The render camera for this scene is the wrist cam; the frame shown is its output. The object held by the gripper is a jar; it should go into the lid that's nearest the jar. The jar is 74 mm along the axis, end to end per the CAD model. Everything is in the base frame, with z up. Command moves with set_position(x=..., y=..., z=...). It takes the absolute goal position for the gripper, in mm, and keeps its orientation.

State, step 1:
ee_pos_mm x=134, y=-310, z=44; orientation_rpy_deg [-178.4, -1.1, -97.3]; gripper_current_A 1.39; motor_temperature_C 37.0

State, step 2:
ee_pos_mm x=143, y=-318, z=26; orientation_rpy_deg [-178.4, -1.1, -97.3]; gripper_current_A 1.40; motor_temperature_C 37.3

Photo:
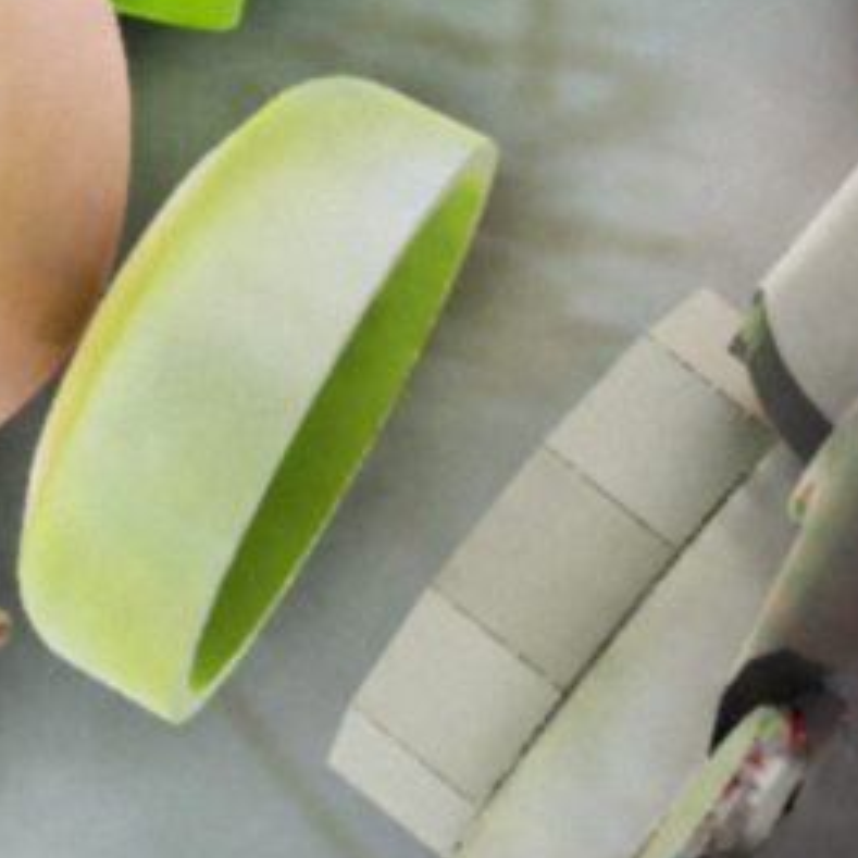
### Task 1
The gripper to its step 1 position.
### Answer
set_position(x=134, y=-310, z=44)
